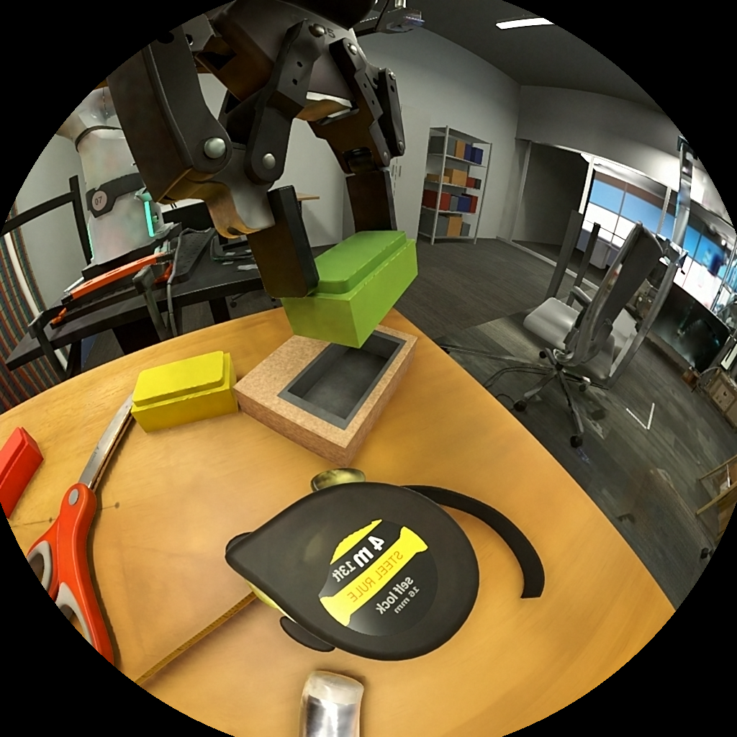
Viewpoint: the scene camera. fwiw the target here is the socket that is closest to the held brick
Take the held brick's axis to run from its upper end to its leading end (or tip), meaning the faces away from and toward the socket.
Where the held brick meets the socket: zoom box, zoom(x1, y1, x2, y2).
zoom(170, 170, 490, 490)
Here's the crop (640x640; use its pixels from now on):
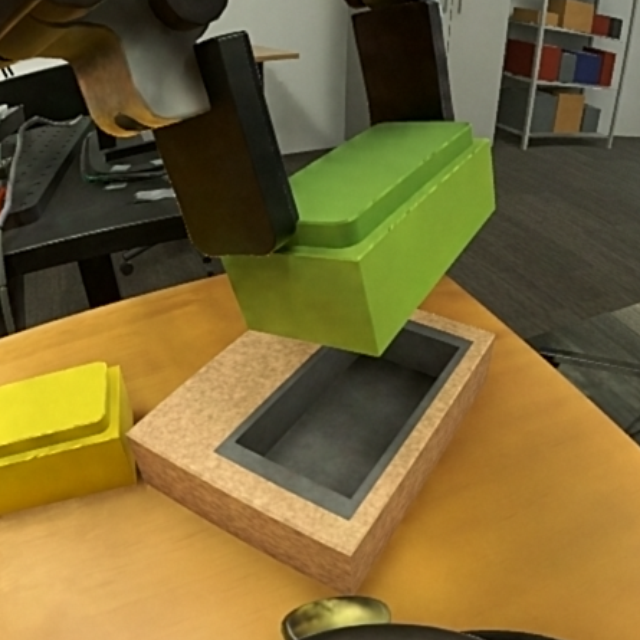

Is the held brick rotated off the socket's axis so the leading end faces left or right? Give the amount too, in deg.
Right, 12°

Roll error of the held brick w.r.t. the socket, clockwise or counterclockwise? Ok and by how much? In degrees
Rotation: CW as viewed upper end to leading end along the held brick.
0°

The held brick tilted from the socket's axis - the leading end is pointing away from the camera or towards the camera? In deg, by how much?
Away, 1°

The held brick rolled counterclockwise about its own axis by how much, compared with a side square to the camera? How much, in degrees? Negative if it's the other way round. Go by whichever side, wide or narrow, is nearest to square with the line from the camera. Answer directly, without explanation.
-33

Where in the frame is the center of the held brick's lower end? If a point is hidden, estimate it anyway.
(385, 259)

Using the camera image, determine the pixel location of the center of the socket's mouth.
(358, 389)

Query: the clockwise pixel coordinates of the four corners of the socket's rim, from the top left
(233, 443), (364, 314), (460, 346), (351, 499)

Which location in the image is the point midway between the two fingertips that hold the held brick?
(354, 203)

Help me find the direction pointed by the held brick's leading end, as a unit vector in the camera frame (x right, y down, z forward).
[0.15, 0.73, 0.67]

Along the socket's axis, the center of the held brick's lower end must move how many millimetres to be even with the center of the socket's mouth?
39.0 mm

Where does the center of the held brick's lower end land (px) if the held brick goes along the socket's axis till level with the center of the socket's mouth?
(379, 389)
